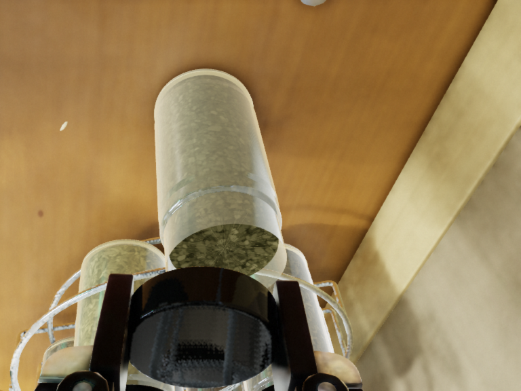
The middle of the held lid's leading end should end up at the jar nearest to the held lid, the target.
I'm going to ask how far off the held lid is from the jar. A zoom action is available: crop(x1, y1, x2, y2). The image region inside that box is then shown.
crop(40, 121, 310, 391)
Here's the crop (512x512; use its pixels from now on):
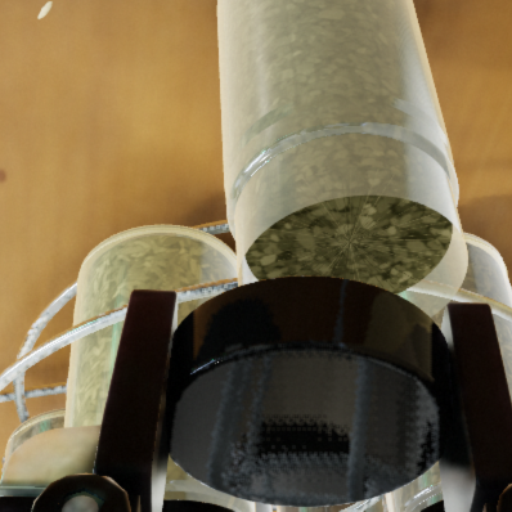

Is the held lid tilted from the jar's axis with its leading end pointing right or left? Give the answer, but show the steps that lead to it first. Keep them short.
Leading end at x=309, y=365
10 mm back along its center line: x=307, y=419
If it were straight, that would be at x=315, y=419
The difference has a component of 7.3 px left
At about 6.55 px/mm, that's 7.3 / 6.55 = 1.1 mm
Its tail end leans asin(1.1 / 10) = 6° that way, so its leading end points right
So: Right

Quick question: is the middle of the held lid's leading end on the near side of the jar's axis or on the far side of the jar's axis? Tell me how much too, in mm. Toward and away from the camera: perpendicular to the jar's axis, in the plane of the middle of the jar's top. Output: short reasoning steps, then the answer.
Leading end at x=309, y=365, jar at x=349, y=241
Gap along the axis ≈ 23.4 mm
Pushed straight on, it lands at x=298, y=255
Its miss has a component of 6.8 px to the far side
Scale that way ≈ 3.73 px/mm
Offset = 6.8 / 3.73 = 1.8 mm
So: Far side, 1.8 mm

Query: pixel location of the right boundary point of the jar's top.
x=453, y=227

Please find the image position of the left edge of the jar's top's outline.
x=243, y=255

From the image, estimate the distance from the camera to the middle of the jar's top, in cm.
19.2 cm

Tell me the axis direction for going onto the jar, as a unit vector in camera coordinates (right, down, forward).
[-0.16, -0.68, 0.71]

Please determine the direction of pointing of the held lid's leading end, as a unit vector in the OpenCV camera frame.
[-0.05, -0.68, 0.73]

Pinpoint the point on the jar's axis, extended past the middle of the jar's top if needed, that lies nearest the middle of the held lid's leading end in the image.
x=365, y=350
